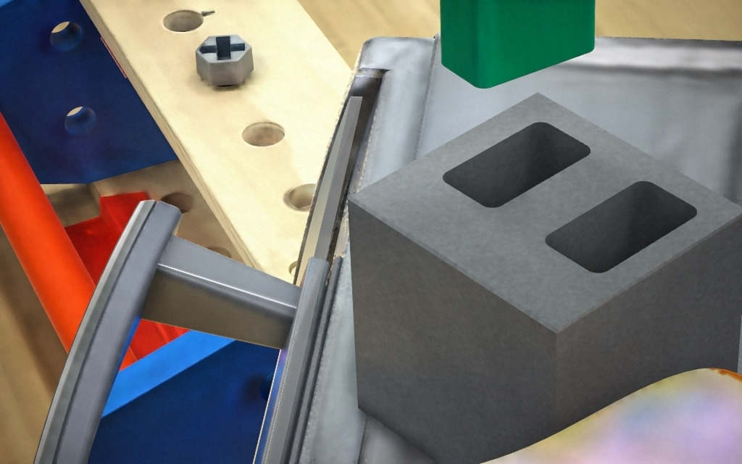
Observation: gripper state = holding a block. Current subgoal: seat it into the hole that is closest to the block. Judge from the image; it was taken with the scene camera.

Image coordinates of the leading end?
[518, 56]

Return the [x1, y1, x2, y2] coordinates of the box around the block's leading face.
[436, 21, 599, 92]

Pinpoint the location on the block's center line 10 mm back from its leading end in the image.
[518, 10]

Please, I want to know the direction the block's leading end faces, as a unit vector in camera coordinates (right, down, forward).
[0.03, 0.85, 0.53]

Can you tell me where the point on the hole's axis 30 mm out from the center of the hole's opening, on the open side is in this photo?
[517, 39]

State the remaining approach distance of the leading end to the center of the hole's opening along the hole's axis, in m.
0.0261 m

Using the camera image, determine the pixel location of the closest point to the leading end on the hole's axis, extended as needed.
[517, 56]

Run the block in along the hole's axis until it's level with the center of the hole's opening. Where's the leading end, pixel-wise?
[517, 164]

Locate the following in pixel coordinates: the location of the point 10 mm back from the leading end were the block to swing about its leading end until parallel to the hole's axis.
[518, 12]

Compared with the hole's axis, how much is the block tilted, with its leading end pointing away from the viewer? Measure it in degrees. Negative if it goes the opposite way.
-5

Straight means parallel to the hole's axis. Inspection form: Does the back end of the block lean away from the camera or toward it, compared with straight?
The back end leans 5° away from the camera.

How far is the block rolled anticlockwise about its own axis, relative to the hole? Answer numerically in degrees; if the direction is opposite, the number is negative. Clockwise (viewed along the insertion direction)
-8

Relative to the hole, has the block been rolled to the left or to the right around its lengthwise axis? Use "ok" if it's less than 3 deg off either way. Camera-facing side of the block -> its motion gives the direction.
left
